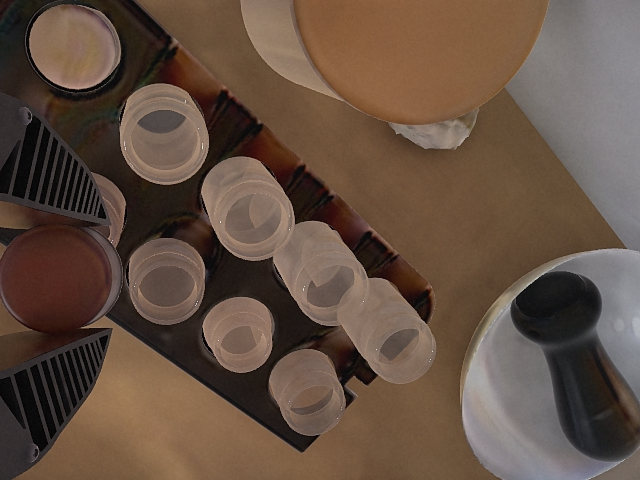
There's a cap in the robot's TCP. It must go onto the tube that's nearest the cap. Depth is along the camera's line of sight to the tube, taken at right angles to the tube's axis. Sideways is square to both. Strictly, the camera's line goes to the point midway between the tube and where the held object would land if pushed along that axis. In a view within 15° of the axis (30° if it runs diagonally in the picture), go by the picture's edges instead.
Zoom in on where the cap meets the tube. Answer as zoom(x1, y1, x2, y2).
zoom(0, 130, 240, 370)
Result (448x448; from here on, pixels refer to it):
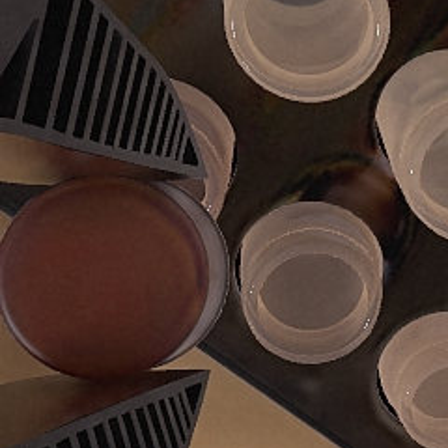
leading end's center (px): (127, 272)
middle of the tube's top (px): (142, 194)
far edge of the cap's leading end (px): (90, 366)
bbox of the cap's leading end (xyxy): [22, 173, 230, 372]
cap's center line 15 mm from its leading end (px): (100, 277)
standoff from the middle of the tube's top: 30.1 mm
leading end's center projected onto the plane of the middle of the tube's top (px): (146, 211)
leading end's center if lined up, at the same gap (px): (122, 253)
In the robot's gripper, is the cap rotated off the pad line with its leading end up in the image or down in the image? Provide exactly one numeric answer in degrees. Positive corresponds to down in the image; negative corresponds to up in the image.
-1
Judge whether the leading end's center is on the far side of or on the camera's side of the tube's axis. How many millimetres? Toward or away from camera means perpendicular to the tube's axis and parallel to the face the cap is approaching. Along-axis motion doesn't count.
far side, 2.8 mm
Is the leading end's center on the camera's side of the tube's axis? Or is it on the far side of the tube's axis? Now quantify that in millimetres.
far side, 2.8 mm
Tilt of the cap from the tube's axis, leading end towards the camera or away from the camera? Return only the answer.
away
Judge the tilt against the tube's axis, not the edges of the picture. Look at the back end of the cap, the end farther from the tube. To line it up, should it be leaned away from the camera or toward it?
Away
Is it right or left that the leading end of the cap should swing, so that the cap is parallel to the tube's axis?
left
